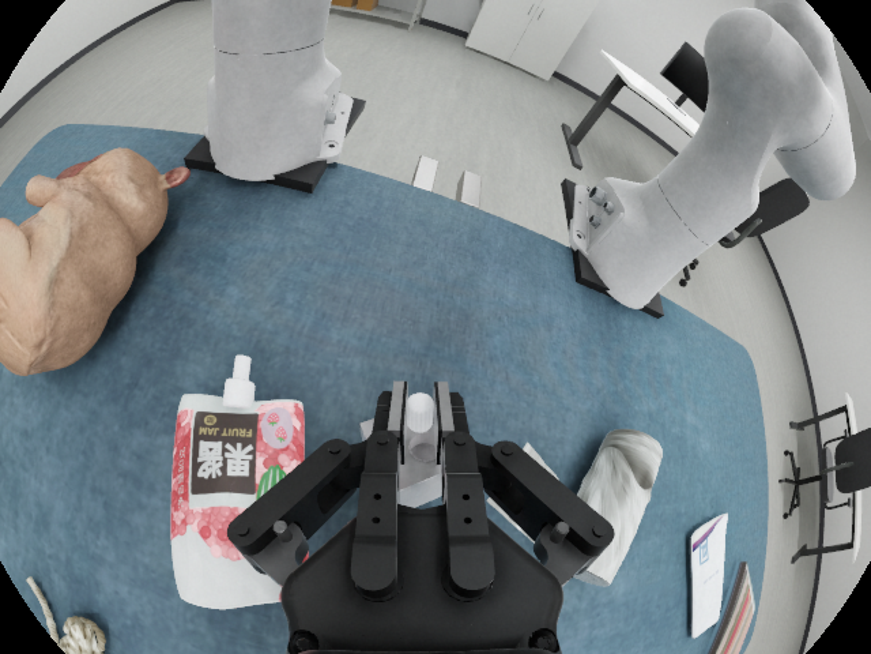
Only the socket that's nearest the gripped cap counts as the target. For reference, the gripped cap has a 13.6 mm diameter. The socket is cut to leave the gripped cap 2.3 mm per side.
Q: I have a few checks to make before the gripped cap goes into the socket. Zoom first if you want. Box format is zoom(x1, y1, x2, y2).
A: zoom(370, 360, 510, 500)
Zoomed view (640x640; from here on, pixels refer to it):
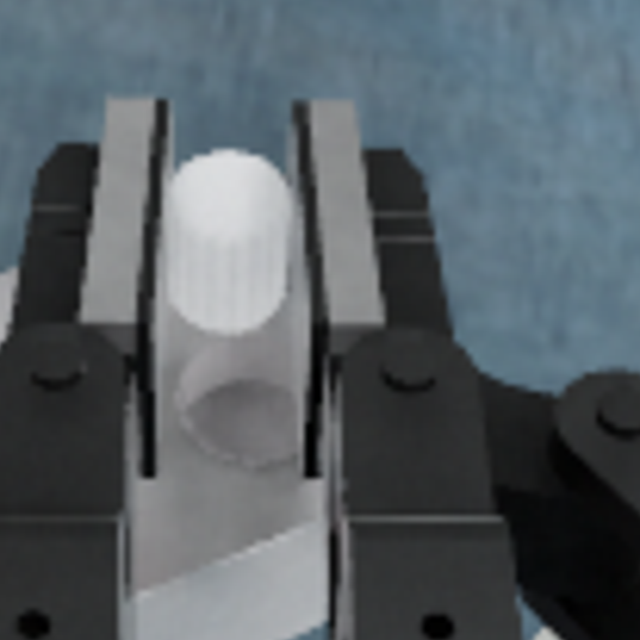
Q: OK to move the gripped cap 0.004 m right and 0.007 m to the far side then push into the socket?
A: No. That move goes the wrong way. Swing the gripped cap's back end 5° to the near side, pivoting on its leading end. Shift the gripped cap 0.004 m right and 0.007 m to the near side. Then slide it straight in.
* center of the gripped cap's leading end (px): (225,293)
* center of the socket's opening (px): (252,398)
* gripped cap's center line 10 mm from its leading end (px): (227,238)
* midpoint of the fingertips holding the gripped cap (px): (230,203)
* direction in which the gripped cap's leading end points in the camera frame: [-0.05, 0.82, 0.57]
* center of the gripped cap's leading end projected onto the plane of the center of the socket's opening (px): (224,350)
